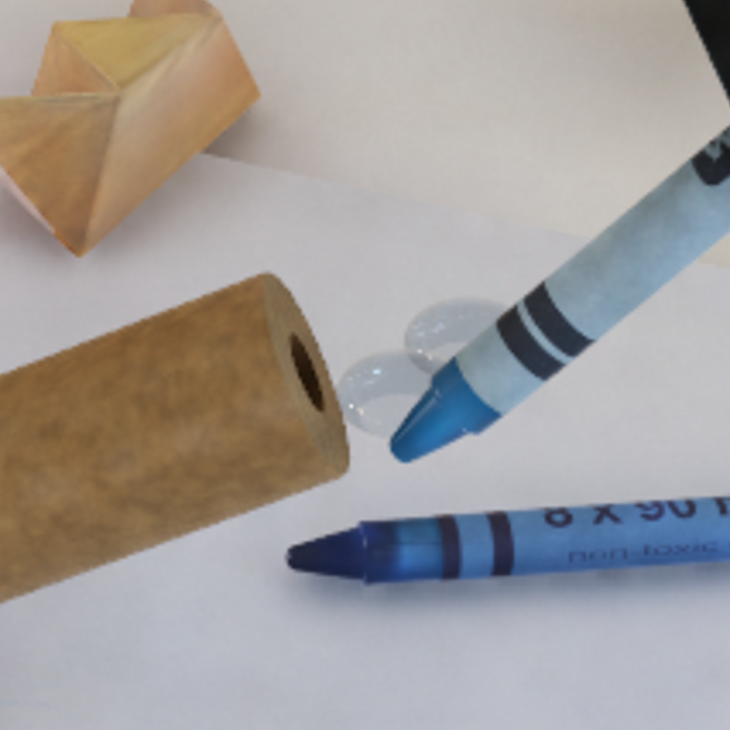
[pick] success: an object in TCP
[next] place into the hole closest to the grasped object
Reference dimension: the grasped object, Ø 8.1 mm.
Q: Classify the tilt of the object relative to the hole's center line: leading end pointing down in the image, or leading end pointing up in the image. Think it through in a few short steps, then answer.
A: Leading end at [394, 455]
30 mm back along its center line: [611, 276]
If it were straight, that would be at [668, 354]
The difference has a component of 92.8 px up in the image
At about 10.03 px/mm, that's 92.8 / 10.03 = 9.3 mm
Its back end leans asin(9.3 / 30) = 18° that way, so its leading end points down in the image
Answer: down
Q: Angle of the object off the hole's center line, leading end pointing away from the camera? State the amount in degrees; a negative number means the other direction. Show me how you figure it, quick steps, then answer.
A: If it were straight, the object would be seen about 79° from end-on
It's seen about 69° from end-on
Its back end leans 79 - 69 = 10° towards the camera, so its leading end points away from the camera
Answer: 10
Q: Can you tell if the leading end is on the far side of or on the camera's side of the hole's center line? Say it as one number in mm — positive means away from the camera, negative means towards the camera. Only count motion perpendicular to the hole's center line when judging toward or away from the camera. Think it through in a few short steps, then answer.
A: Leading end at [394, 455], hole at [306, 372]
Gap along the axis ≈ 4.8 mm
Pushed straight in, it lands at [351, 471]
Its miss has a component of 6.8 px away from the camera
Scale that way ≈ 1.97 px/mm
Offset = 6.8 / 1.97 = 3.5 mm
Answer: 3.5
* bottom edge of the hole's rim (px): [322, 413]
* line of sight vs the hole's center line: 78°
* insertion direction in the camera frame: [-0.90, 0.36, 0.24]
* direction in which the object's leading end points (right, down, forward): [-0.69, 0.63, 0.36]
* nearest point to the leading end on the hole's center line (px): [349, 356]
